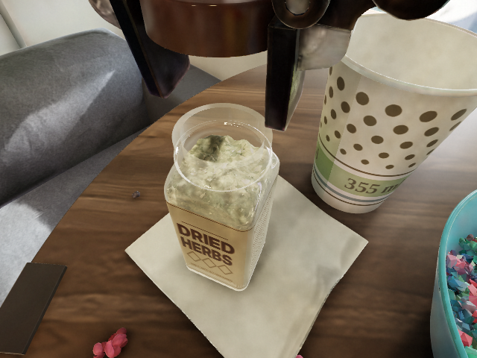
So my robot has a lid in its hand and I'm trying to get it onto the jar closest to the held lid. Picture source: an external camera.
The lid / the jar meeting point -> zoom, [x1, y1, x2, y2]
[130, 0, 400, 270]
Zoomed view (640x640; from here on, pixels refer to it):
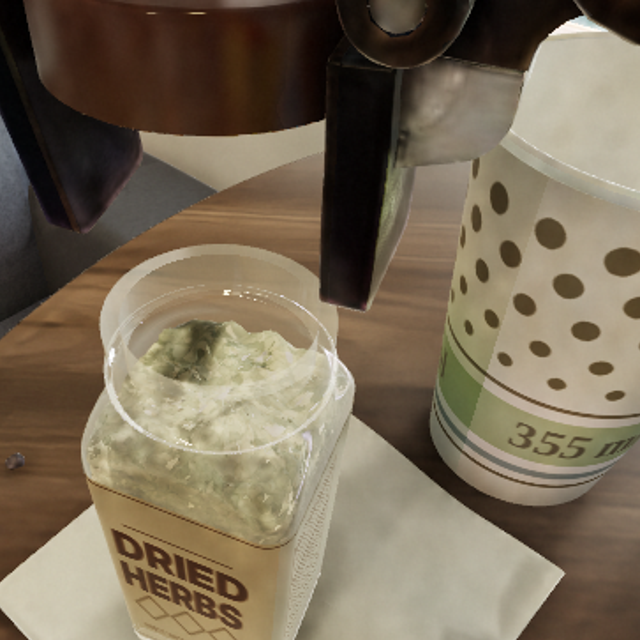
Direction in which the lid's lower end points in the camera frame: [-0.02, 0.65, 0.76]
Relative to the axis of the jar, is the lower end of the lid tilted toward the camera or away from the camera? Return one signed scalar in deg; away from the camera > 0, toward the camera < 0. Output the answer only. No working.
0
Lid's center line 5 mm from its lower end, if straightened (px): [211, 14]
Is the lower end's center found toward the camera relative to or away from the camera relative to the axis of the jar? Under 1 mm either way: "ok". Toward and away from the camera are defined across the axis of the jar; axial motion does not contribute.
Away
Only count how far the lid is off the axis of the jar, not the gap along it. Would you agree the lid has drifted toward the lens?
No
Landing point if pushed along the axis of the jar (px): [219, 268]
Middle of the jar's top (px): [219, 313]
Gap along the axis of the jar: 33.6 mm
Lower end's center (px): [212, 57]
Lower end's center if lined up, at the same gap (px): [212, 96]
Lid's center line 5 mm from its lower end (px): [211, 14]
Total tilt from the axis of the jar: 0°
